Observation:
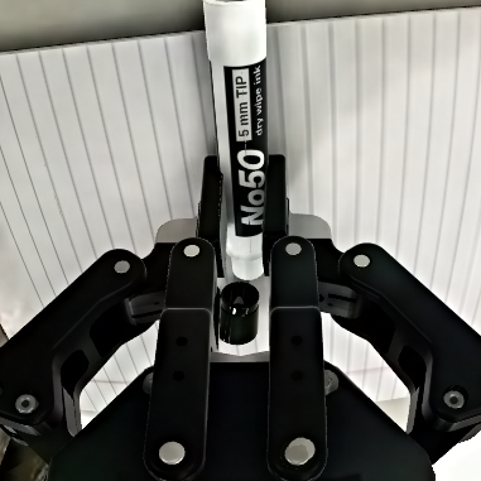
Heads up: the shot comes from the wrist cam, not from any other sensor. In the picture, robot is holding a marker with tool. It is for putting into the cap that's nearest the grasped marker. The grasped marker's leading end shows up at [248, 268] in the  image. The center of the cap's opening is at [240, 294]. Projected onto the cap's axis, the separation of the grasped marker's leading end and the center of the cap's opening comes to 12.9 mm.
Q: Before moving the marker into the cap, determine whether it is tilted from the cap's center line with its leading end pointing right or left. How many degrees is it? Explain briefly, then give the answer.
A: Leading end at [248, 268]
50 mm back along its center line: [243, 162]
If it were straight, that would be at [258, 159]
The difference has a component of 15.0 px left
At about 3.03 px/mm, that's 15.0 / 3.03 = 5.0 mm
Its tail end leans asin(5.0 / 50) = 6° that way, so its leading end points right
So: right, 6°

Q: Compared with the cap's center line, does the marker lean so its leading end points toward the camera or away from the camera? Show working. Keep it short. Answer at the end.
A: If it were straight, the marker would be seen about 46° from end-on
It's seen about 44° from end-on
Its tail end leans 46 - 44 = 2° toward the camera, so its leading end points away from the camera
So: away

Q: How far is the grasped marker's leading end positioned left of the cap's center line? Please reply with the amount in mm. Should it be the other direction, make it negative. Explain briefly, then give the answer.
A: Leading end at [248, 268], cap at [240, 294]
Gap along the axis ≈ 12.9 mm
Pushed straight in, it lands at [246, 291]
Its miss has a component of 5.8 px right
Scale that way ≈ 2.52 px/mm
Offset = 5.8 / 2.52 = 2.3 mm
So: -2.3
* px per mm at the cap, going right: 2.5
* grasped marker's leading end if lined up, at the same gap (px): [242, 271]
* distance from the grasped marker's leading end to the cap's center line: 3.0 mm
